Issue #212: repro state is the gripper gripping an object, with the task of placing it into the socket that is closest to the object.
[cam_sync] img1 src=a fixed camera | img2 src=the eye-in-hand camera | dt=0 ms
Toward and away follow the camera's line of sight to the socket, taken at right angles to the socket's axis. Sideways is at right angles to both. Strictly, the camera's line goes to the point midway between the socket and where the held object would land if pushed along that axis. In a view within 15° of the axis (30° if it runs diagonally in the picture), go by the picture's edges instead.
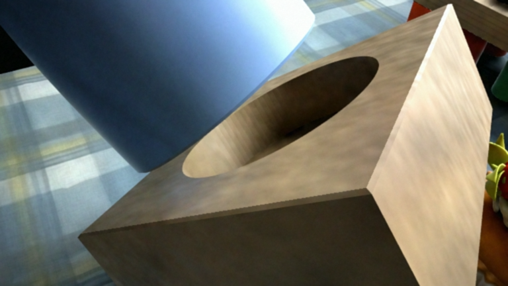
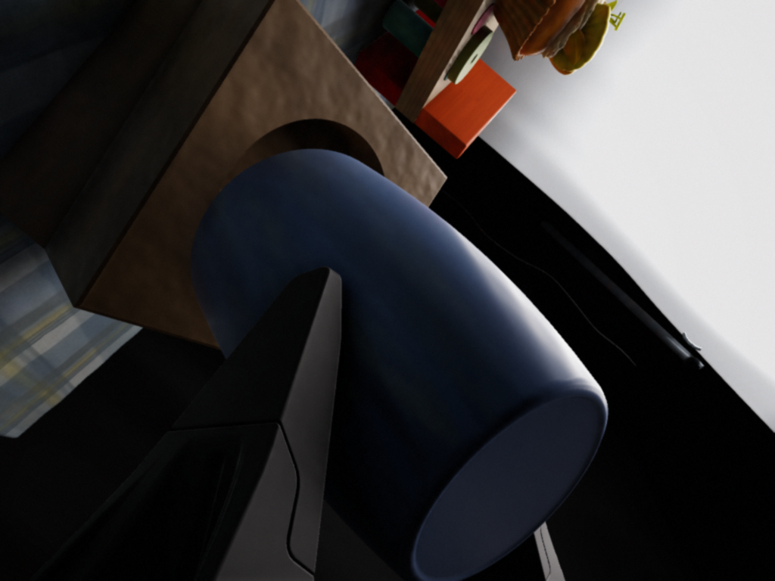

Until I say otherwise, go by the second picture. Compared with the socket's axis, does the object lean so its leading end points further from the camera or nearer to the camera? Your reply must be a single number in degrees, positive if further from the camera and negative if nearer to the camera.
7.7
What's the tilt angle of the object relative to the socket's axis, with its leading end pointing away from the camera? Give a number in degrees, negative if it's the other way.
7.7
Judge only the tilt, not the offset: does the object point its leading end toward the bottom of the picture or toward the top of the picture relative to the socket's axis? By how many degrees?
Up, 6.5°
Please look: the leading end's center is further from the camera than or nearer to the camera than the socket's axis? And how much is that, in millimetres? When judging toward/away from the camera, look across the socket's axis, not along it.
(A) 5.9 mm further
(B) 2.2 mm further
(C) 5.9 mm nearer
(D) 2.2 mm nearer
C
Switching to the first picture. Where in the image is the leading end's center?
[224, 93]
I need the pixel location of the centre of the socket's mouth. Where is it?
[274, 111]
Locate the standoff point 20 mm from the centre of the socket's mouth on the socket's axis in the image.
[246, 62]
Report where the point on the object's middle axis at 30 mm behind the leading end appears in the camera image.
[162, 22]
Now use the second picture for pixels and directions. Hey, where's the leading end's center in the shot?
[305, 257]
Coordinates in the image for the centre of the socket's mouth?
[310, 224]
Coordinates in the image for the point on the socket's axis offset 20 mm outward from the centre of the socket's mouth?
[340, 243]
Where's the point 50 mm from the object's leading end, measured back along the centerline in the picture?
[374, 333]
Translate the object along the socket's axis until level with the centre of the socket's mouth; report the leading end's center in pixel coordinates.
[283, 241]
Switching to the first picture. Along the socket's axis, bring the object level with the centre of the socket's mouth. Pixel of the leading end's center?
[247, 131]
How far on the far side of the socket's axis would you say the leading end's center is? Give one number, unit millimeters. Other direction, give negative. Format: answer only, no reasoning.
-4.6
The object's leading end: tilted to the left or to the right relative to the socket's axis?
Right
